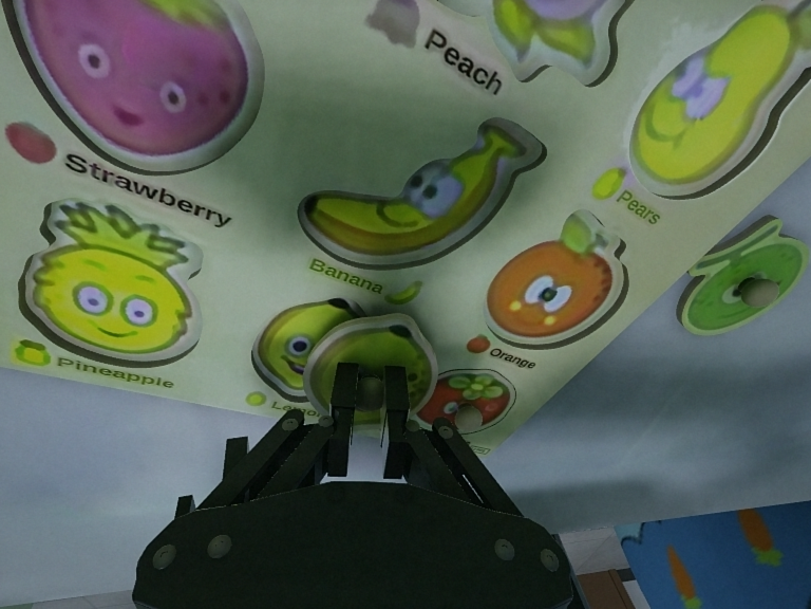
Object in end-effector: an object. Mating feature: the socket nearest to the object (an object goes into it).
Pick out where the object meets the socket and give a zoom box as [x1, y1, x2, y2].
[200, 230, 540, 570]
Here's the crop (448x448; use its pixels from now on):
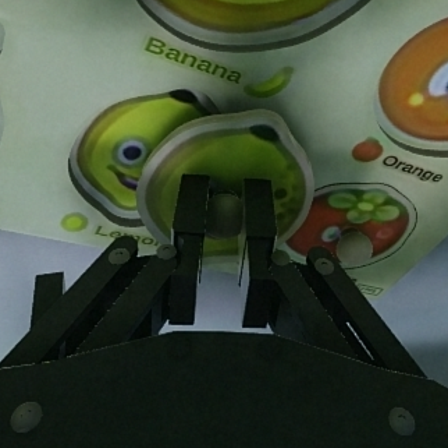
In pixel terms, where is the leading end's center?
(226, 189)
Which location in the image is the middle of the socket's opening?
(159, 165)
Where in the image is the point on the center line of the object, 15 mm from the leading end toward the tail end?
(224, 228)
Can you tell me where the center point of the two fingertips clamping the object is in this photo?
(224, 200)
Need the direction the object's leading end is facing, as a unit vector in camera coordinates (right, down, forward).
[-0.05, -0.51, 0.86]
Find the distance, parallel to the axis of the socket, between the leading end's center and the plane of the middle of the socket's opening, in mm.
11 mm
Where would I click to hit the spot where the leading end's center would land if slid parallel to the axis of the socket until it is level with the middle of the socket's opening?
(223, 162)
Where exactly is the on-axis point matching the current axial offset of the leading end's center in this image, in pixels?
(158, 194)
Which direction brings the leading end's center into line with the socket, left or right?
left
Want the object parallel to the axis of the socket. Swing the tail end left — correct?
no
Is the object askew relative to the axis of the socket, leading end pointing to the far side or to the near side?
far side
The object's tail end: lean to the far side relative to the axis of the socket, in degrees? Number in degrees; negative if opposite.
-6.9
